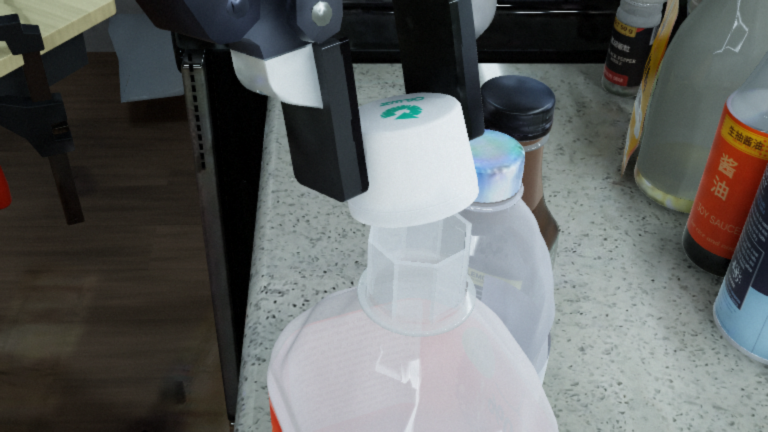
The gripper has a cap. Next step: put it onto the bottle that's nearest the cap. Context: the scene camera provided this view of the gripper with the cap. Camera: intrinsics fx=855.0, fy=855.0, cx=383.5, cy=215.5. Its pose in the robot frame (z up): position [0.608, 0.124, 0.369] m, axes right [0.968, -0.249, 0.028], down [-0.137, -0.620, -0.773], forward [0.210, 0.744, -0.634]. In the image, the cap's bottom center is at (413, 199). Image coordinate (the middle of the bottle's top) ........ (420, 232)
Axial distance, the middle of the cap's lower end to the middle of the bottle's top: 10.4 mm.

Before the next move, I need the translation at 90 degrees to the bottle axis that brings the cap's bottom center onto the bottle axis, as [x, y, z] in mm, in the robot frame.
[2.2, -0.8, 0.0]
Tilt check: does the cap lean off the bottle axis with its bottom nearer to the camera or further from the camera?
nearer
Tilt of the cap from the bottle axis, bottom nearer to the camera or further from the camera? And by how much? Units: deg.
nearer, 15°
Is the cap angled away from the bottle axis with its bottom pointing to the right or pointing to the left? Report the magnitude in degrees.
right, 13°
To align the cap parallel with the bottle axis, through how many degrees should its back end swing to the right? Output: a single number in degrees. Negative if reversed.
+13
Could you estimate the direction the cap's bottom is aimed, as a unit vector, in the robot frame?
[0.14, -0.31, -0.94]
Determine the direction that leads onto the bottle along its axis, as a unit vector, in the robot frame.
[0.00, 0.00, -1.00]
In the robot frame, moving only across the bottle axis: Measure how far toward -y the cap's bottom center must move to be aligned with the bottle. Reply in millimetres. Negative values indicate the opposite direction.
+0.8
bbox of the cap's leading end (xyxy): [350, 173, 478, 229]
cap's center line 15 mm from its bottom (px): (403, 144)
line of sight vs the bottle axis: 50°
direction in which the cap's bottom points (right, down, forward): [0.18, 0.90, 0.40]
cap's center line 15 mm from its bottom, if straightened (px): (417, 150)
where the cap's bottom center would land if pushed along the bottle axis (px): (411, 231)
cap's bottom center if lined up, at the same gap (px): (423, 200)
